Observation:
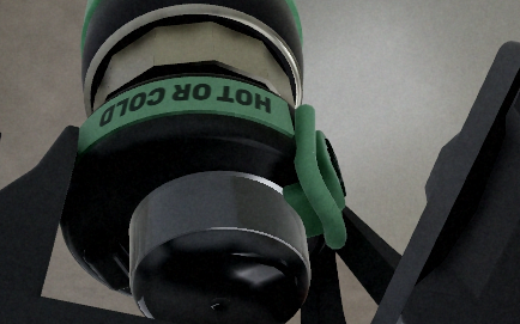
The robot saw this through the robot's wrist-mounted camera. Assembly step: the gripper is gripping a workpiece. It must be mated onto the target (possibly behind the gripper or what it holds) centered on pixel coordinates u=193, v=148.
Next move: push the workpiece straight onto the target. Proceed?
No. Shift the workpiece 3.8 mm to the far side. Then push it straight on.

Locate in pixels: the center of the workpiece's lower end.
(193, 174)

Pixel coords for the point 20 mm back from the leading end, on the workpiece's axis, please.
(194, 224)

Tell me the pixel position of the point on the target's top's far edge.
(196, 217)

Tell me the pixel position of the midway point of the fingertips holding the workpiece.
(198, 175)

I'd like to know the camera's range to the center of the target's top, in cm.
19.6 cm

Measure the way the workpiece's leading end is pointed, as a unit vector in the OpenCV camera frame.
[0.02, -0.70, 0.71]

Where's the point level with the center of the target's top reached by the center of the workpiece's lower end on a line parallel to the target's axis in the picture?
(192, 138)
